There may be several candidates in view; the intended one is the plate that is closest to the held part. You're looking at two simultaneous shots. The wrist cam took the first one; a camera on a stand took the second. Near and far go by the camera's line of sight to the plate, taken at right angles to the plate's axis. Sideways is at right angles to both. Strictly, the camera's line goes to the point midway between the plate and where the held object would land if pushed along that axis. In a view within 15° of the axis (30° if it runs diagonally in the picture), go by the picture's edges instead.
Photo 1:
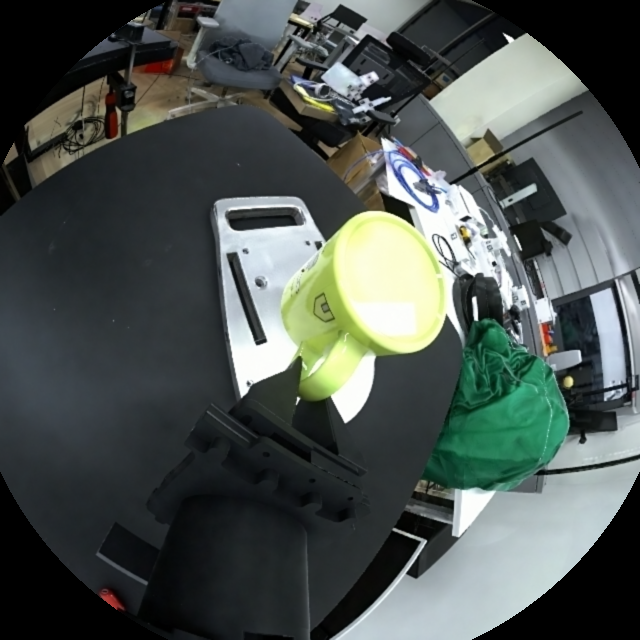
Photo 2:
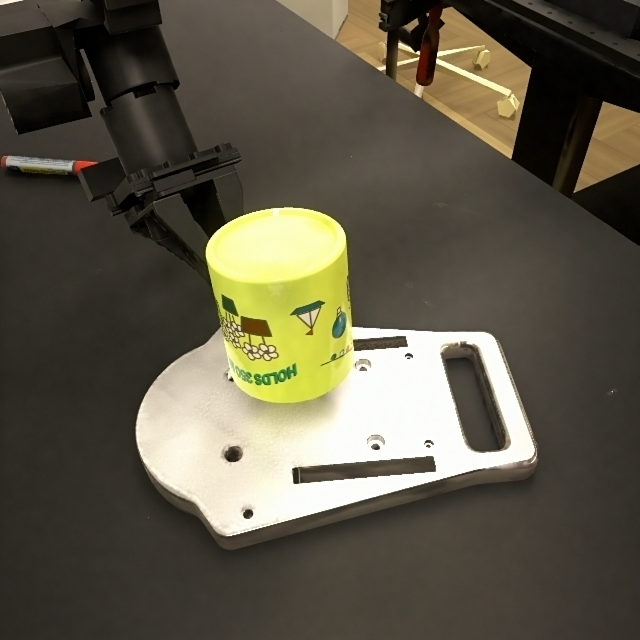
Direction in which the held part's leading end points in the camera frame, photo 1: [-0.40, 0.17, 0.90]
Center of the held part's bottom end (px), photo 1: (327, 310)
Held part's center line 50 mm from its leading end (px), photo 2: (283, 301)
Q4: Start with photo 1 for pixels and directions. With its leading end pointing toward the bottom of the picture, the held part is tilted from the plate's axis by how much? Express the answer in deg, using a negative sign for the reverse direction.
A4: 0
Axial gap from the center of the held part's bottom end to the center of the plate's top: 48.0 mm
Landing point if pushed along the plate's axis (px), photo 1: (302, 323)
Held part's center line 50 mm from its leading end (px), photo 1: (358, 296)
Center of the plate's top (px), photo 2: (328, 404)
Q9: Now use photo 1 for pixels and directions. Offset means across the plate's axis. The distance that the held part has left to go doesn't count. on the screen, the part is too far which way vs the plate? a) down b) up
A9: a
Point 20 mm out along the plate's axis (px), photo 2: (327, 388)
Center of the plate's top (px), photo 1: (299, 301)
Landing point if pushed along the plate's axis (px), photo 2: (296, 400)
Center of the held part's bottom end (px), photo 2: (292, 359)
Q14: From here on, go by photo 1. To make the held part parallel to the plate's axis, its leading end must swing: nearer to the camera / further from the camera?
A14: Nearer
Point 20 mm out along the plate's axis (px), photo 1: (308, 295)
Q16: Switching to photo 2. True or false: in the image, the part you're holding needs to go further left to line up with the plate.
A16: False
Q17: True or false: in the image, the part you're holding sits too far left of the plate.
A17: True
